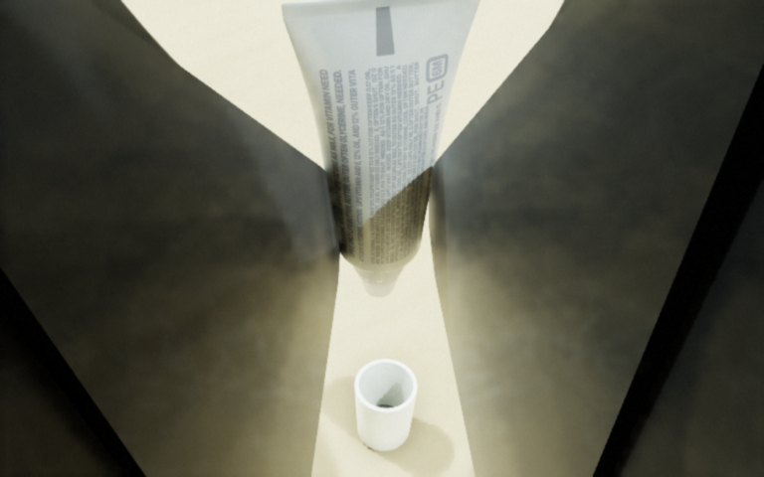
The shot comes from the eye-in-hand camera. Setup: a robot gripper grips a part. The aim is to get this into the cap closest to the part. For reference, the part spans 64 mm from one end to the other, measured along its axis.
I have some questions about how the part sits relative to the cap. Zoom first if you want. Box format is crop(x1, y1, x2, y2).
crop(240, 147, 570, 477)
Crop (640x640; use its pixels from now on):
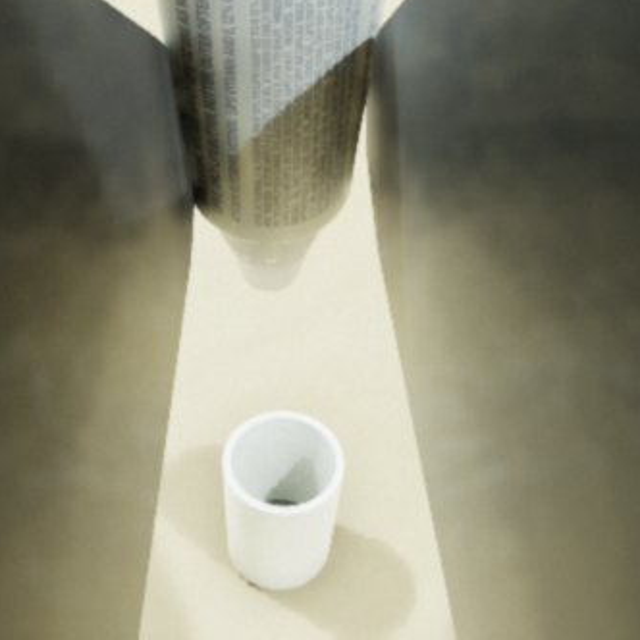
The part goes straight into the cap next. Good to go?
No. Swing the part's top 12° away from the viewer, pivoting on its lower end. Shift the part 3.0 mm to the right and 2.8 mm toward the viewer. Then push it straight in.
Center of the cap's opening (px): [283, 460]
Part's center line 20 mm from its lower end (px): [271, 149]
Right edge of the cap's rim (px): [335, 463]
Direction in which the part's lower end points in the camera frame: [-0.01, 0.61, 0.79]
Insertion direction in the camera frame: [-0.04, 0.76, 0.65]
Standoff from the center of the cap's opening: 30.7 mm
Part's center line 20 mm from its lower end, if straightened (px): [277, 119]
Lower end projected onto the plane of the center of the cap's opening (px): [260, 440]
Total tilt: 12°
